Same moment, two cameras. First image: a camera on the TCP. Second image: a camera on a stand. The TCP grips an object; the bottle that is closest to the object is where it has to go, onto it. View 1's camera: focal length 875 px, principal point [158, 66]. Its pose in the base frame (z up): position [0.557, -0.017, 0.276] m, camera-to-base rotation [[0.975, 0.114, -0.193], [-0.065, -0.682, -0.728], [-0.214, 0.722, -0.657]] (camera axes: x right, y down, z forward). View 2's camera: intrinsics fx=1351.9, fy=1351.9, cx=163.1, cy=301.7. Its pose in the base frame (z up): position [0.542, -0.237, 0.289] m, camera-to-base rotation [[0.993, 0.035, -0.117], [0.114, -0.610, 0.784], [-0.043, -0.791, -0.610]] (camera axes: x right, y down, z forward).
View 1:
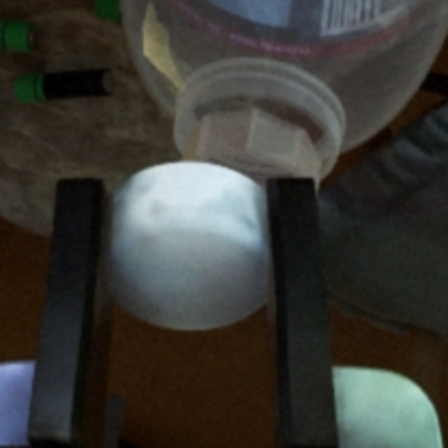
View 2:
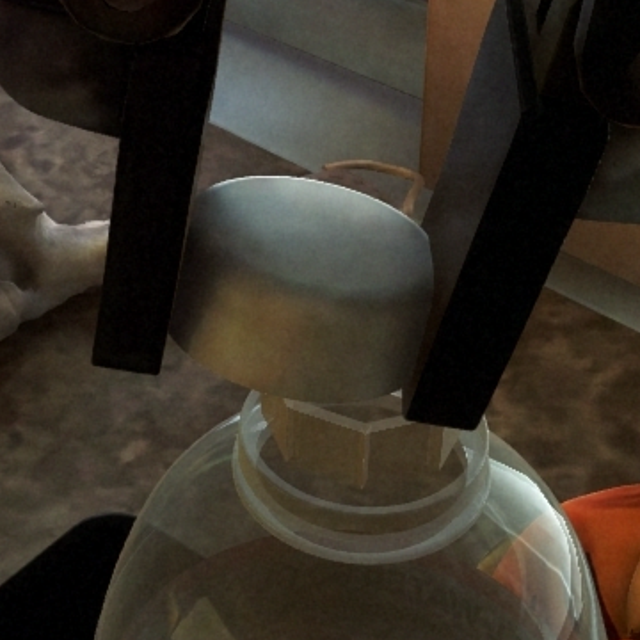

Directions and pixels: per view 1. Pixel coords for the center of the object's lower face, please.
[189, 223]

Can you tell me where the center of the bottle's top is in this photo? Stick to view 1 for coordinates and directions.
[245, 191]

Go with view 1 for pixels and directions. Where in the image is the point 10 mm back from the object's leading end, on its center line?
[188, 276]

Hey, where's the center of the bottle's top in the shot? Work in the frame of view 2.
[366, 361]

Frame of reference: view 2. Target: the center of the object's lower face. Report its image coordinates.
[291, 326]

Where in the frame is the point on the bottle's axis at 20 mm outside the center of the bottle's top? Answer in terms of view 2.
[377, 198]

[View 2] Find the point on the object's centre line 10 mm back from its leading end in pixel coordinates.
[312, 238]

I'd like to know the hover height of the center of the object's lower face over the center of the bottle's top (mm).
5.9 mm

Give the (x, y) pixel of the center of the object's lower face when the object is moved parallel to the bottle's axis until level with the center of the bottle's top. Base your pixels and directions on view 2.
[290, 371]

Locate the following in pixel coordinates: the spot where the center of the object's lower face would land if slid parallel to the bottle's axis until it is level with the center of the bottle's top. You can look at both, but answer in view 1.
[196, 191]

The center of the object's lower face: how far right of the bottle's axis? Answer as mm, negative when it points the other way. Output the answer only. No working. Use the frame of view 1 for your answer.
-7.4

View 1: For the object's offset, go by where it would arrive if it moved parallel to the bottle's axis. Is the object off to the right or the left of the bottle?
It's off to the left.

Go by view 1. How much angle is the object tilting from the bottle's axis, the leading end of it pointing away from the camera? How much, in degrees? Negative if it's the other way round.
10

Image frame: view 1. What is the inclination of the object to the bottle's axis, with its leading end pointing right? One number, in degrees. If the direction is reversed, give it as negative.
-9

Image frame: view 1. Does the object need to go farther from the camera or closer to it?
Closer to the camera, by 3.0 mm.

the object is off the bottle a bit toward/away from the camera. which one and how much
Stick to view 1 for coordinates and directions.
away, 3.0 mm

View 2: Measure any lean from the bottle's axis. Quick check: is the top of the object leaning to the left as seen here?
No.

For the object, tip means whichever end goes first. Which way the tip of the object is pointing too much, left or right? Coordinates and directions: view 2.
It points too much to the left.
